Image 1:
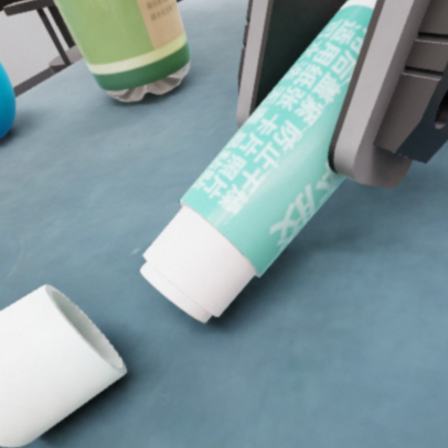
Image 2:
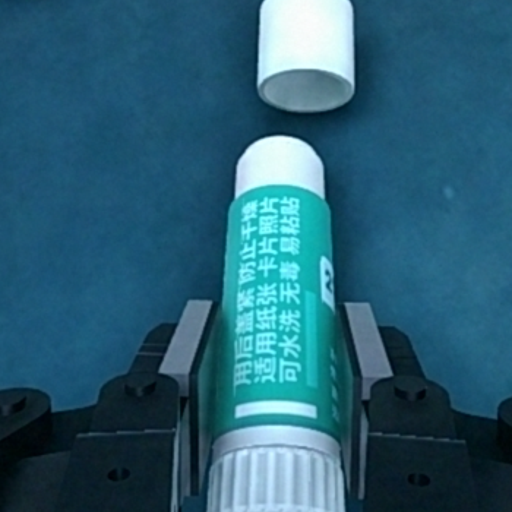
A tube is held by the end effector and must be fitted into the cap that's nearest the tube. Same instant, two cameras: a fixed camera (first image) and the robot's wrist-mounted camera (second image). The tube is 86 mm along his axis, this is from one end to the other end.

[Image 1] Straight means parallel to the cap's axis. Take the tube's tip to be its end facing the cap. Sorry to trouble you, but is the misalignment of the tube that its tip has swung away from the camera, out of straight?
Yes
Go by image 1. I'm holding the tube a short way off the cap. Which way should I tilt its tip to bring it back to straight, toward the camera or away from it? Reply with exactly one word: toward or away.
toward
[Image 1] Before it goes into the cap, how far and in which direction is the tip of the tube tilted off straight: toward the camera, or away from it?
12° away from the camera
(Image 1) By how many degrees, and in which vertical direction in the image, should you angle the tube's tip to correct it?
15° up
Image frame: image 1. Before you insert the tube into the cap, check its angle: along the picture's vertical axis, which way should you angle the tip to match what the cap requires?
Up
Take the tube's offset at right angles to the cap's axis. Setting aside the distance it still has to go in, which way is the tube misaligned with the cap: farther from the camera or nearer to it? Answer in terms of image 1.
Nearer
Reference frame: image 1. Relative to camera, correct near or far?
Far
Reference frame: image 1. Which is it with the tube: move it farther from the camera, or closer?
Move it farther from the camera, 5 mm.
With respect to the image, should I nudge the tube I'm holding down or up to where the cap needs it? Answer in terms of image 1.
up
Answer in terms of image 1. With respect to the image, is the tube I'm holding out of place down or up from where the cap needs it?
down
